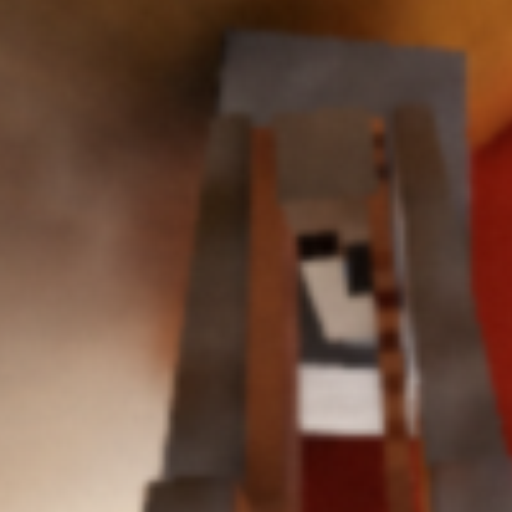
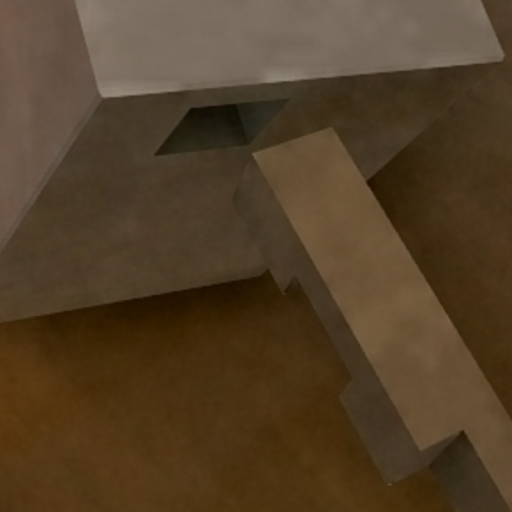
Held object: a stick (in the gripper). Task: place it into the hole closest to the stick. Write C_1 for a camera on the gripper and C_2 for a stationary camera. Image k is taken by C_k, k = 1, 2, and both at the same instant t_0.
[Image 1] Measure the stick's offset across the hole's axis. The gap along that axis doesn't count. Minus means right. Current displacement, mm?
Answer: 4.0 mm

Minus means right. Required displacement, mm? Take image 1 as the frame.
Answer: -4.0 mm

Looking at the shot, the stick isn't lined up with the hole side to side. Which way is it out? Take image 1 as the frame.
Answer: Left

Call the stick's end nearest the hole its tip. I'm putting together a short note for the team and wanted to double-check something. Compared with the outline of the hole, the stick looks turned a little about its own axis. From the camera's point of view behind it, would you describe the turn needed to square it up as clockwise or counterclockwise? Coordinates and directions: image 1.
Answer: Clockwise

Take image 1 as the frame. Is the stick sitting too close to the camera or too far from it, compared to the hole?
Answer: Too close

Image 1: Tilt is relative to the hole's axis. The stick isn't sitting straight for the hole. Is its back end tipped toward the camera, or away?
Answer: Toward

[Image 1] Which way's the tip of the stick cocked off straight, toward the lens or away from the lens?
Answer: Away

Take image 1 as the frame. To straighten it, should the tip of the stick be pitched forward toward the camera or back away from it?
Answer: The tip should be pitched forward toward the camera.

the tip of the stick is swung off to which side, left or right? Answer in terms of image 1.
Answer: right

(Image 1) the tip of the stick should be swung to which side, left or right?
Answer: left

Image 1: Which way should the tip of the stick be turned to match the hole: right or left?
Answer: Left
